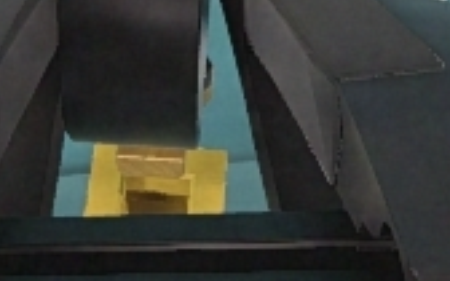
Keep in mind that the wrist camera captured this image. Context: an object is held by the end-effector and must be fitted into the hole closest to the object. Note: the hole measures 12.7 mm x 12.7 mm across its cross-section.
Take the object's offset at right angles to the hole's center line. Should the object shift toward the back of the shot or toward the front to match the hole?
Toward the front
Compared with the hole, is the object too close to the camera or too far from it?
Too far
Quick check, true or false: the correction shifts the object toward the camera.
True
